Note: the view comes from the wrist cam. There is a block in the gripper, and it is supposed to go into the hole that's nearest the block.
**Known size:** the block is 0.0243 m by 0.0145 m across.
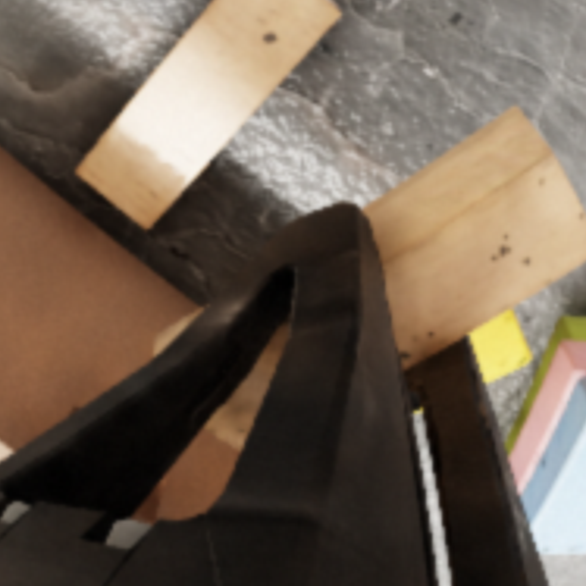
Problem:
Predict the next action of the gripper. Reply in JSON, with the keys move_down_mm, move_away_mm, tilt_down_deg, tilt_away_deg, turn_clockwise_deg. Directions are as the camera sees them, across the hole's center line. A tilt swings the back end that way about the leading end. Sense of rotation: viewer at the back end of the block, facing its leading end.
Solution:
{"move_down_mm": -0.2, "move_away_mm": -1.6, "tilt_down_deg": -12, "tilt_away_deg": -3, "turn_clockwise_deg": 16}
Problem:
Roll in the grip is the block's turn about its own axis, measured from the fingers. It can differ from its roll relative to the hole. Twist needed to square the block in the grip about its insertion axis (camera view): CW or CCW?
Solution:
CW
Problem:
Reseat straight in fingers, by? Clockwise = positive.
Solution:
+7°
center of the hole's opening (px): (112, 464)
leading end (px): (197, 395)
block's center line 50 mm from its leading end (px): (432, 263)
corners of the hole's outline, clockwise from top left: (74, 404), (169, 470), (153, 523), (48, 455)
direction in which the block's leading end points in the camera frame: [-0.77, 0.56, 0.32]
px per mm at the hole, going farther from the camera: 3.3
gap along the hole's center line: 27.5 mm
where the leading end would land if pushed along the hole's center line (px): (117, 461)
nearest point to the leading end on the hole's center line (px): (192, 397)
